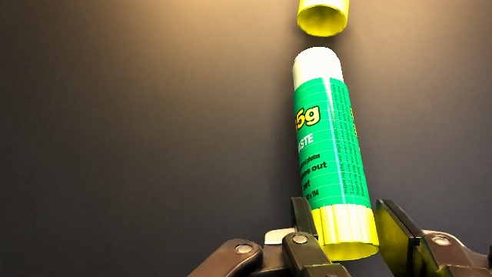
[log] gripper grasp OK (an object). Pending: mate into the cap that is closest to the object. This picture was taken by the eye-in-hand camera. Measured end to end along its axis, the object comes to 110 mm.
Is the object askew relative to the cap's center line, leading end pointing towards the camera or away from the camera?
Away
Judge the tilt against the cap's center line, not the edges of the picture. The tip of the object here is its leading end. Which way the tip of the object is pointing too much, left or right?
It points too much to the left.
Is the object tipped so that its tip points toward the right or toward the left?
Its tip points toward the left.
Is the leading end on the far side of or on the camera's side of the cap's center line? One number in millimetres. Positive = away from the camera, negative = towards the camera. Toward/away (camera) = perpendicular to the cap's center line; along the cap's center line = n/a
-0.9
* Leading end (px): [315, 61]
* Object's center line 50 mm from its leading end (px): [325, 134]
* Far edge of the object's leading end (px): [313, 75]
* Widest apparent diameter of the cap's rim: 46 px
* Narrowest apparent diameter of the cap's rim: 29 px
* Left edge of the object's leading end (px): [293, 62]
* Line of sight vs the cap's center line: 51 degrees
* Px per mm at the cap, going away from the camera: 1.1
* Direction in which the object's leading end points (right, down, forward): [-0.01, -0.85, 0.53]
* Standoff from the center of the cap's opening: 29.4 mm
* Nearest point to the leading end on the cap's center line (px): [315, 62]
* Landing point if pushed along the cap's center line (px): [321, 20]
